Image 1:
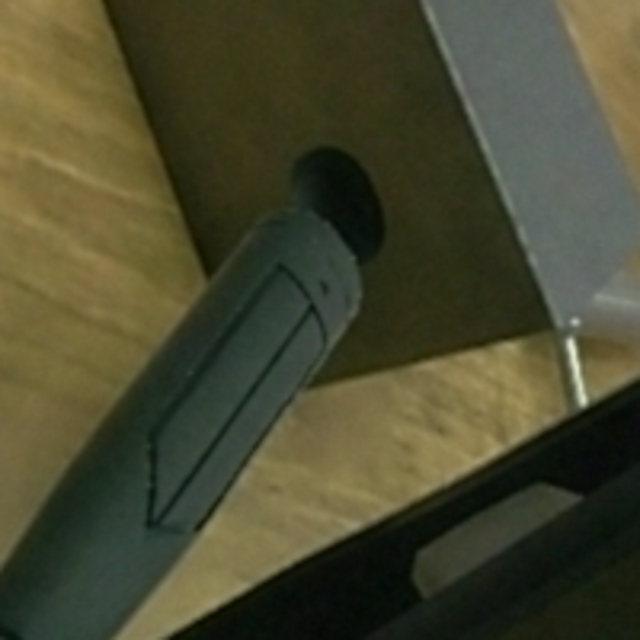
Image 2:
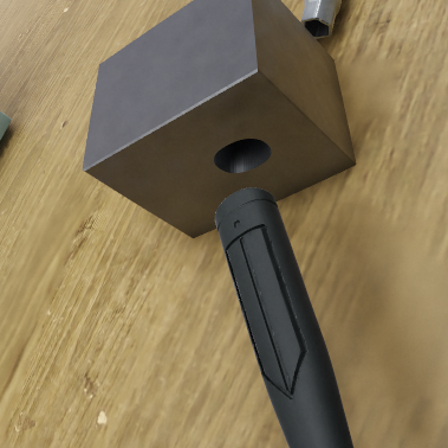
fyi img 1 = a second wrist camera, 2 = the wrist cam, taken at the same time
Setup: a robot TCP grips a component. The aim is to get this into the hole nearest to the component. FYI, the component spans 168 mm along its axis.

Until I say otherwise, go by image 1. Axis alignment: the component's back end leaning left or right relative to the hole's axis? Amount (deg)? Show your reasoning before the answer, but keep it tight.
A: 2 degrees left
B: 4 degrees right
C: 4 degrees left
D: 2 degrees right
Leading end at [311, 260]
50 mm back along its center line: [151, 472]
If it were straight, that would be at [123, 382]
The difference has a component of 23.8 px right
At about 7.5 px/mm, that's 23.8 / 7.5 = 3.2 mm
Its back end leans asin(3.2 / 50) = 4° that way, so its leading end points left
=> B
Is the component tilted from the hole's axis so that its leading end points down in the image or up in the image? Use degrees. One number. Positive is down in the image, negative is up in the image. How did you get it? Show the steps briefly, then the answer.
Leading end at [311, 260]
50 mm back along its center line: [151, 472]
If it were straight, that would be at [123, 382]
The difference has a component of 86.3 px down in the image
At about 8.33 px/mm, that's 86.3 / 8.33 = 10.4 mm
Its back end leans asin(10.4 / 50) = 12° that way, so its leading end points up in the image
=> -12
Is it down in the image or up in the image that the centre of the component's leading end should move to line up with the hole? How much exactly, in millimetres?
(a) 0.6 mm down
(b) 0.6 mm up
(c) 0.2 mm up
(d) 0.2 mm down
b
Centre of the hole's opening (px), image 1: [336, 206]
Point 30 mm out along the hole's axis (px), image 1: [246, 261]
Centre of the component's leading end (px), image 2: [243, 204]
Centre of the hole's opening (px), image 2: [242, 156]
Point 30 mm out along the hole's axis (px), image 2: [246, 237]
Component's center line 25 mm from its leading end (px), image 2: [265, 274]
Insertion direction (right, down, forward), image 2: [-0.03, -0.73, 0.68]
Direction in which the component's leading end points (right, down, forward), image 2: [-0.22, -0.63, 0.74]
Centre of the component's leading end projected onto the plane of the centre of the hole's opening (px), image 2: [239, 143]
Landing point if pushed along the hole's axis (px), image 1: [376, 218]
